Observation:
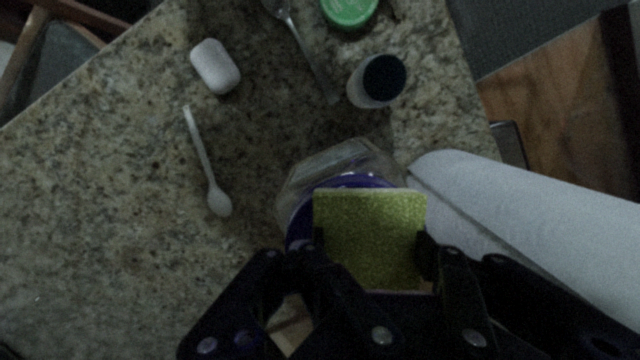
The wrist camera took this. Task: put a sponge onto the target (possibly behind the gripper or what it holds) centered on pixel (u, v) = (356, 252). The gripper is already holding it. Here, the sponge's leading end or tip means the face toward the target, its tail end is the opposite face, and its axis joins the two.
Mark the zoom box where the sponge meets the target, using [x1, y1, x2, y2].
[240, 80, 520, 360]
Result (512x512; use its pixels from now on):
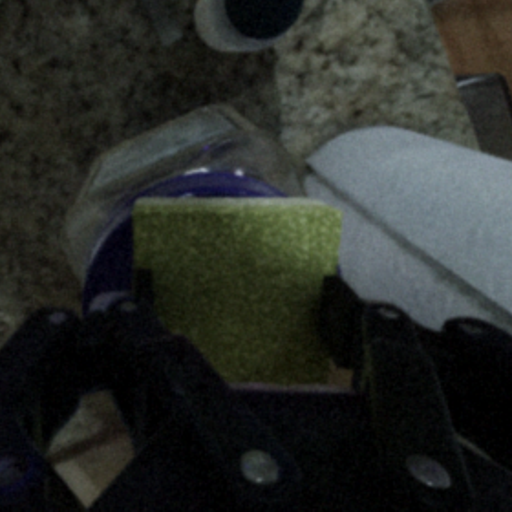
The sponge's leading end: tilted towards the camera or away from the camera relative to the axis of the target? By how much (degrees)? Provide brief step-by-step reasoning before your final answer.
Leading end at (220, 334)
20 mm back along its center line: (229, 365)
If it were straight, that would be at (229, 370)
The difference has a component of 4.1 px towards the camera
At about 2.32 px/mm, that's 4.1 / 2.32 = 1.8 mm
Its tail end leans asin(1.8 / 20) = 5° that way, so its leading end points away from the camera
Answer: away, 5 deg
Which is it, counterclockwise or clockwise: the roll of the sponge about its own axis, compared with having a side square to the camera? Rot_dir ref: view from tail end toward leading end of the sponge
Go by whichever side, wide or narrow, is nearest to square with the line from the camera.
clockwise
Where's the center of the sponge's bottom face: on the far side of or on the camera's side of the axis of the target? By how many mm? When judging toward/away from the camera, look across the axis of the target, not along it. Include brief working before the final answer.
Leading end at (220, 334), target at (213, 314)
Gap along the axis ≈ 12.8 mm
Pushed straight on, it lands at (216, 316)
Its miss has a component of 1.7 px away from the camera
Scale that way ≈ 2.0 px/mm
Offset = 1.7 / 2.0 = 0.8 mm
Answer: far side, 0.8 mm
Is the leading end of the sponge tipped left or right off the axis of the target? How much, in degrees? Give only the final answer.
left, 1 deg
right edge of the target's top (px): (345, 287)
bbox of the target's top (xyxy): [83, 190, 344, 418]
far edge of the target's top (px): (237, 416)
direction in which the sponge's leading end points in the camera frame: [0.01, -0.20, 0.98]
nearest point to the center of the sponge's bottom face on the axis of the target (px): (217, 333)
